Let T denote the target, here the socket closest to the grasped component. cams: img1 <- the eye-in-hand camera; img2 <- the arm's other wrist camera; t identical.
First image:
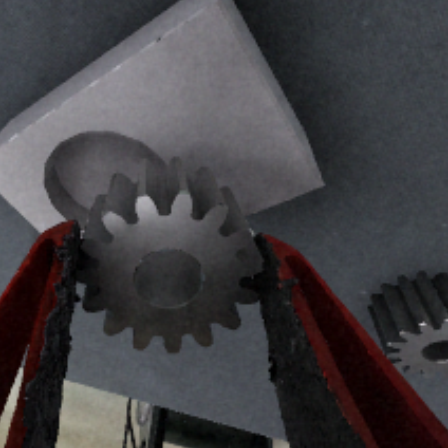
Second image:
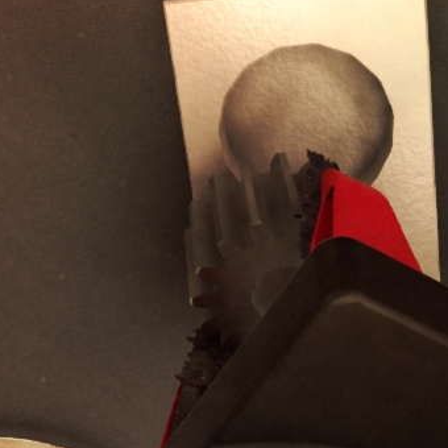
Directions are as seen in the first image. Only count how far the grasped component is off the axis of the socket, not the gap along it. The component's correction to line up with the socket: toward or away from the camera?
Away

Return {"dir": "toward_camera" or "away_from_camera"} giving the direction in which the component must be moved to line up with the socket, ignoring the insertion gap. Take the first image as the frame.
{"dir": "away_from_camera"}

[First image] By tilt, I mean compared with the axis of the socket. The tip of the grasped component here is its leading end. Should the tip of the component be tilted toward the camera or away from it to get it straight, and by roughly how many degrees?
Toward the camera, 17°

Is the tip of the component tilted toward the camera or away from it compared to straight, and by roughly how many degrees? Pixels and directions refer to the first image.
Away from the camera, 17°

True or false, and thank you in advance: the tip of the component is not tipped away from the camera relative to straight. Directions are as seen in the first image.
False

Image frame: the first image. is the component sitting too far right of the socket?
yes

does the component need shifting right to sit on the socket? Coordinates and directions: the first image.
no

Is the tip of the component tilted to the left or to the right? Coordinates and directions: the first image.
The tip is tilted to the left.
